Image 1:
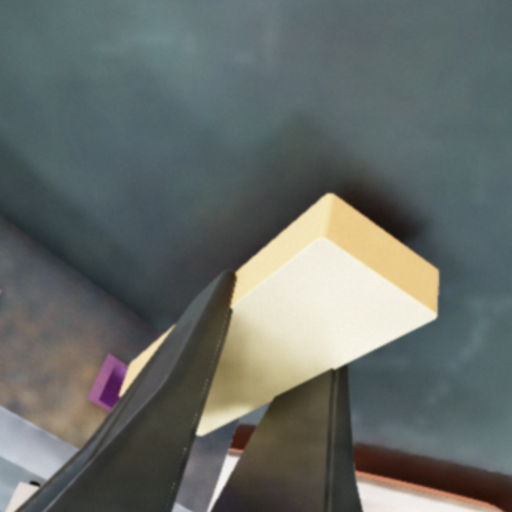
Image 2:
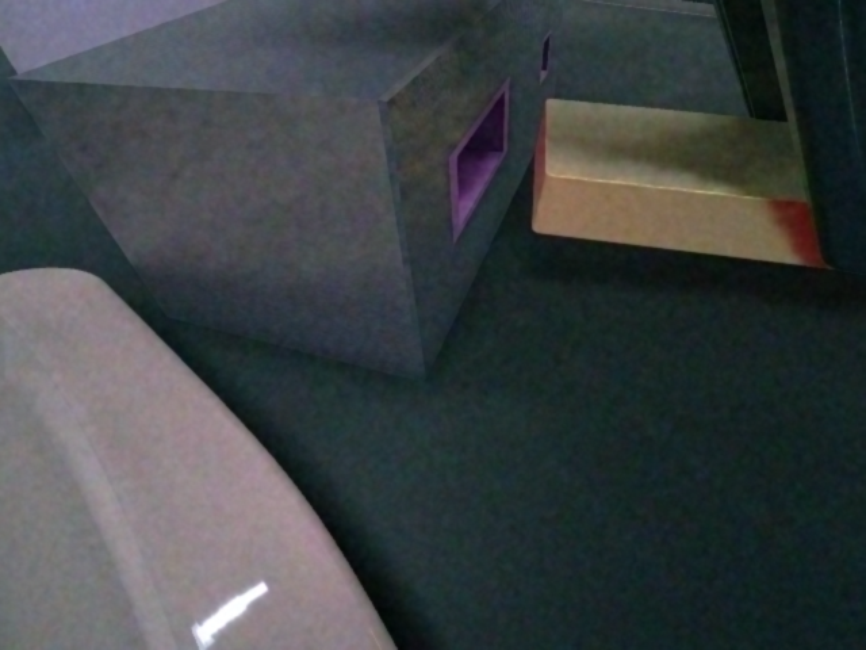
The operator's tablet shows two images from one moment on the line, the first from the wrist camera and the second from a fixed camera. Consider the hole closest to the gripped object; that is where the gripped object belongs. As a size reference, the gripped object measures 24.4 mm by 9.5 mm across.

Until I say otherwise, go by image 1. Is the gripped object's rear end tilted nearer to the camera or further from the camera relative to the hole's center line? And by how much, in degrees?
4.8 degrees nearer

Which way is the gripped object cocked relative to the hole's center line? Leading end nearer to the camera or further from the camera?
Further

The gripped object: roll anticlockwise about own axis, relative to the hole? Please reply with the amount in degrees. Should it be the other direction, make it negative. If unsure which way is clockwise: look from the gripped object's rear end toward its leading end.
1.9

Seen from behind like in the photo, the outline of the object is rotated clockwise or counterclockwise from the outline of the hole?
counterclockwise

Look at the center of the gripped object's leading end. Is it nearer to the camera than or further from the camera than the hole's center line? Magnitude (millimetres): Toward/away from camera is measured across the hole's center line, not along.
0.2 mm further

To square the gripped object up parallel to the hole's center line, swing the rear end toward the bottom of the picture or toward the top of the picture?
Down

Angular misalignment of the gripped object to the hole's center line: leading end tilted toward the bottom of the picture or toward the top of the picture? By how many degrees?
12.0 degrees down
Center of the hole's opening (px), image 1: (145, 405)
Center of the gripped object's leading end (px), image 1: (165, 400)
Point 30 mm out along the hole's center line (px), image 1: (217, 392)
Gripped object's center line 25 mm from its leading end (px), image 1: (216, 367)
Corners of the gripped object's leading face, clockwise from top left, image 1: (128, 364), (209, 404), (200, 436), (117, 396)
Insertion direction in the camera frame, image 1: [-0.63, 0.15, 0.76]
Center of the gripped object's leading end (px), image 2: (539, 161)
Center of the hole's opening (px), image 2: (483, 154)
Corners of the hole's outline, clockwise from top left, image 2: (505, 89), (503, 152), (459, 226), (456, 157)
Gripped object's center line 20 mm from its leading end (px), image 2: (671, 175)
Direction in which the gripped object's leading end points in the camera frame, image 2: [-0.99, -0.14, 0.09]
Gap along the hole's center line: 9.0 mm
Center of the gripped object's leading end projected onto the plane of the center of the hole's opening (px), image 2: (483, 156)
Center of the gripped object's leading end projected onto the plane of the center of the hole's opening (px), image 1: (146, 404)
